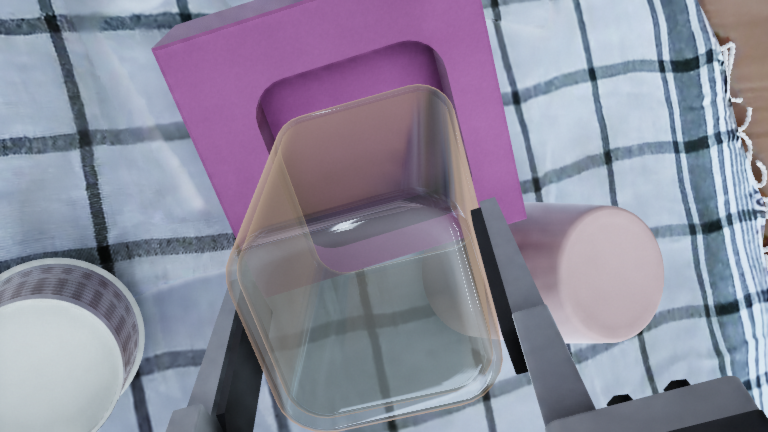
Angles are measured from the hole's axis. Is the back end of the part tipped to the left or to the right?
left

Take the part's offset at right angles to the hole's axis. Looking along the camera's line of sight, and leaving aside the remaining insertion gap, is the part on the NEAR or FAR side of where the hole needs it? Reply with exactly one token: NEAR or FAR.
FAR

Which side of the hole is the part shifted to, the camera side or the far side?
The far side, 9.2 mm.

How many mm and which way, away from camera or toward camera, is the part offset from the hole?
9.2 mm away from the camera.

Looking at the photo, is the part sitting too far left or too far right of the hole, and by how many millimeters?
Too far right, 0.8 mm

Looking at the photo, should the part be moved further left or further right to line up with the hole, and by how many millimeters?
Further left, 0.8 mm

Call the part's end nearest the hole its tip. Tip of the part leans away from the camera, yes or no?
Yes

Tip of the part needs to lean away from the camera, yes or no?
No
